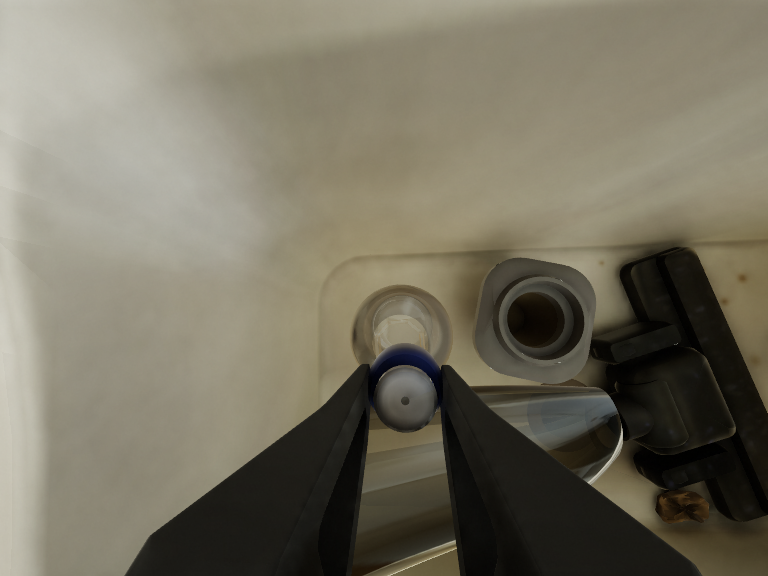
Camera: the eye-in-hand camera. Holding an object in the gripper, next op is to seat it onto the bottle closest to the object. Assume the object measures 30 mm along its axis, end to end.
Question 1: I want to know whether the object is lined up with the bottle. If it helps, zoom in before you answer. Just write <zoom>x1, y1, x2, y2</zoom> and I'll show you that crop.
<zoom>310, 310, 480, 480</zoom>
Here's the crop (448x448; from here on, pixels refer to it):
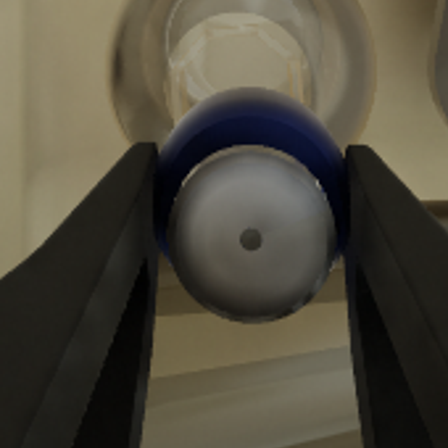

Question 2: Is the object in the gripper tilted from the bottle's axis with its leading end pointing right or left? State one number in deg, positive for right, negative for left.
0

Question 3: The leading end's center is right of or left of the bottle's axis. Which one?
Right

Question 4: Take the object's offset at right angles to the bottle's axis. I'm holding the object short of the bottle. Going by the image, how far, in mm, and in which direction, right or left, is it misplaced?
2.0 mm, right

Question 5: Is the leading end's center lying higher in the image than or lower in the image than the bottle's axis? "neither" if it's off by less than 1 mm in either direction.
Lower
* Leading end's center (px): [250, 179]
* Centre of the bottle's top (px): [237, 93]
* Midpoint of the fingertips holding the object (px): [250, 178]
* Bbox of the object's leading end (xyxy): [159, 86, 343, 273]
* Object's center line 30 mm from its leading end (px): [251, 239]
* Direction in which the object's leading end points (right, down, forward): [0.07, 0.07, 1.00]
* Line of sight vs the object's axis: 12 degrees

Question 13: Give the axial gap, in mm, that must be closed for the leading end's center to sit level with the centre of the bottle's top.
Unclear when looking along the axis: about 0 to 12 mm. A look from the side would help.
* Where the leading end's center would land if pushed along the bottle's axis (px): [250, 172]
